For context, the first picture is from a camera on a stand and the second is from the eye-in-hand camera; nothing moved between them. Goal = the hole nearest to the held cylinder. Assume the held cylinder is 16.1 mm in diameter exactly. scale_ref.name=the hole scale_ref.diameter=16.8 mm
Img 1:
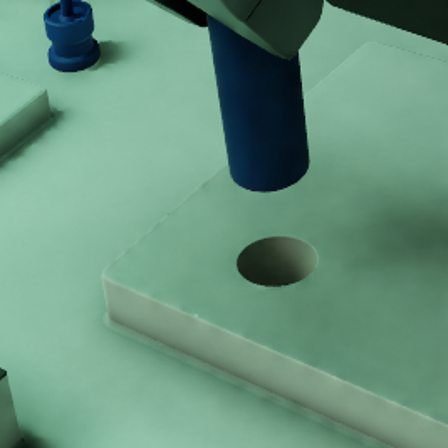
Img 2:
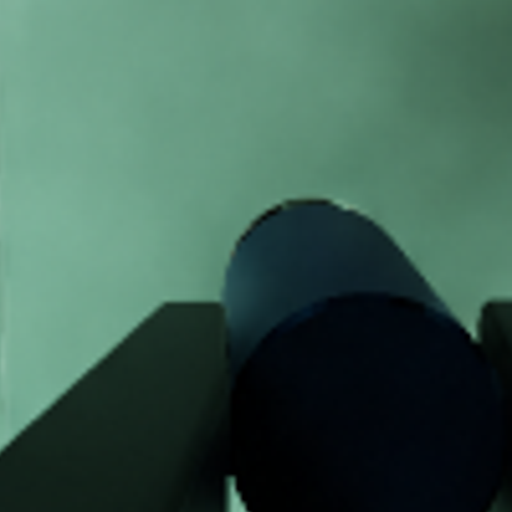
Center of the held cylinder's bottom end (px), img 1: (269, 166)
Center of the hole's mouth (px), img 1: (277, 260)
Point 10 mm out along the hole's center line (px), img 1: (274, 223)
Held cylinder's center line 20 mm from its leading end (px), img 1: (259, 90)
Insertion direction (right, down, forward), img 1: [0.20, 0.72, 0.67]
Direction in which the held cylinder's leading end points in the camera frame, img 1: [0.25, 0.64, 0.73]
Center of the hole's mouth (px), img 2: (313, 283)
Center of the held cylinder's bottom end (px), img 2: (317, 298)
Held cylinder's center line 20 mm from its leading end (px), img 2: (333, 342)
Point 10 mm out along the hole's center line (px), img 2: (316, 288)
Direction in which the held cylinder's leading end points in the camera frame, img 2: [0.01, -0.02, 1.00]
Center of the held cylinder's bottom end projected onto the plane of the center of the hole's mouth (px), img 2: (311, 284)
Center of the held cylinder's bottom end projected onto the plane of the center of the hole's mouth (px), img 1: (276, 260)
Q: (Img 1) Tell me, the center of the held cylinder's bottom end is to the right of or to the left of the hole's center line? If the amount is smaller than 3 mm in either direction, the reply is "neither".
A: neither
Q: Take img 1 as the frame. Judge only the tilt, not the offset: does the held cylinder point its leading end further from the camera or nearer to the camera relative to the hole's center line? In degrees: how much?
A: 6 degrees further
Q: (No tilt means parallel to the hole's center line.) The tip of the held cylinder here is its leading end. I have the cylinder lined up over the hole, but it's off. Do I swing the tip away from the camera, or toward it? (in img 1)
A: Toward the camera.
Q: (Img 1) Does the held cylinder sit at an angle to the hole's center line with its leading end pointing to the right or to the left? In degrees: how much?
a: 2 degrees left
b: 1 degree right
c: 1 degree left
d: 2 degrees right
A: d
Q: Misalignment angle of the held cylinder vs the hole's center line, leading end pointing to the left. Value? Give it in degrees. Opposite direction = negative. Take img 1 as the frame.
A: -2
